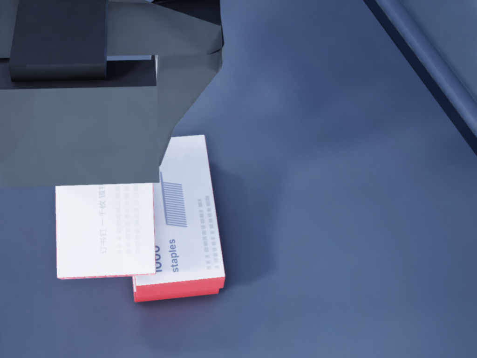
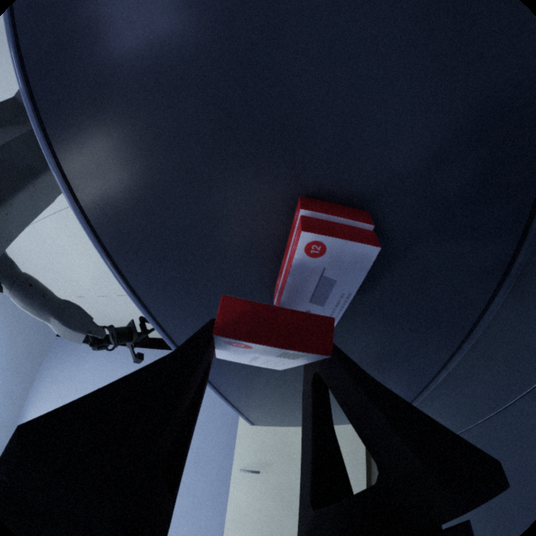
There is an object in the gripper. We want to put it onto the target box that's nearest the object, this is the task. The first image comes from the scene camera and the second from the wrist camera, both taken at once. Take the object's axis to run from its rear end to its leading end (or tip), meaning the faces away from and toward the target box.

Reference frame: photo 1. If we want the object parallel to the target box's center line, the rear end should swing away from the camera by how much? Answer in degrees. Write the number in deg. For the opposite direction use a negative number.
19
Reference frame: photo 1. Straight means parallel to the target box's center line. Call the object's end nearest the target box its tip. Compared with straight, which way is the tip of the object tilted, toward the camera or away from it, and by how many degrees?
Away from the camera, 19°
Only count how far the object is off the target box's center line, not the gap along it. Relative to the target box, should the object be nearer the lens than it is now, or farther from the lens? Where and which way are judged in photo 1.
Farther
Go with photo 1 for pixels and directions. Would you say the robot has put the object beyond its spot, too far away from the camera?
No
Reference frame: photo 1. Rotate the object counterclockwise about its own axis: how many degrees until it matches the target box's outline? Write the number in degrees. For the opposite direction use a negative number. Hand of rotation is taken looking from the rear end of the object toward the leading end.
4
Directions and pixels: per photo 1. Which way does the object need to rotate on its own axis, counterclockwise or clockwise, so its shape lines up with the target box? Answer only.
counterclockwise
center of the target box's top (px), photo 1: (172, 206)
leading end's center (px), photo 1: (106, 189)
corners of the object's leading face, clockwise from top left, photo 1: (57, 106), (150, 103), (156, 275), (60, 279)
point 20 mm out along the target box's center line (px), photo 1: (172, 184)
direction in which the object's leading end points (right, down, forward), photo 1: [-0.09, 0.15, 0.98]
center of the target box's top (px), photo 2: (320, 293)
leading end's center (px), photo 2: (262, 329)
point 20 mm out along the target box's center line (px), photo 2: (322, 327)
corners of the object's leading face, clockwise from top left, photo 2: (222, 293), (335, 317), (284, 348), (220, 335)
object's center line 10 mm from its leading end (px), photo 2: (258, 352)
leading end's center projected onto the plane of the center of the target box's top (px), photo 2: (267, 287)
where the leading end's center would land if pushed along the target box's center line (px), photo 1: (109, 216)
